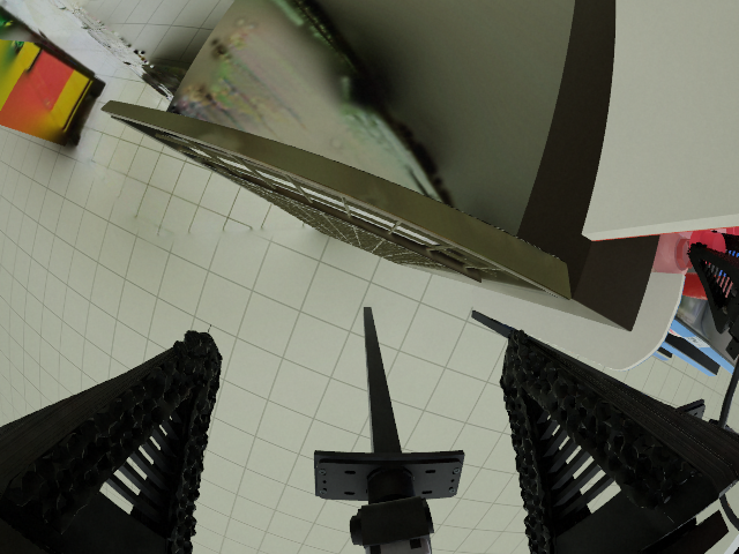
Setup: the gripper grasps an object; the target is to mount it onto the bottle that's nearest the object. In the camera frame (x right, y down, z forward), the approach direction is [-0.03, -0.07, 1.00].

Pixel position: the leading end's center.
(698, 246)

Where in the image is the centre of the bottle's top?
(689, 253)

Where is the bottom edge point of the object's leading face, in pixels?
(698, 265)

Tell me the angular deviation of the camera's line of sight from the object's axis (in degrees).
55°

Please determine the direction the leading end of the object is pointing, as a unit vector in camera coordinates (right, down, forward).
[0.04, -0.14, 0.99]

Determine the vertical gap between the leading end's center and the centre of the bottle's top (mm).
14.5 mm

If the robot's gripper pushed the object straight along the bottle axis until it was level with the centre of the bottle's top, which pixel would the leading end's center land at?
(687, 246)

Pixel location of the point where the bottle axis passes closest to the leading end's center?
(700, 253)
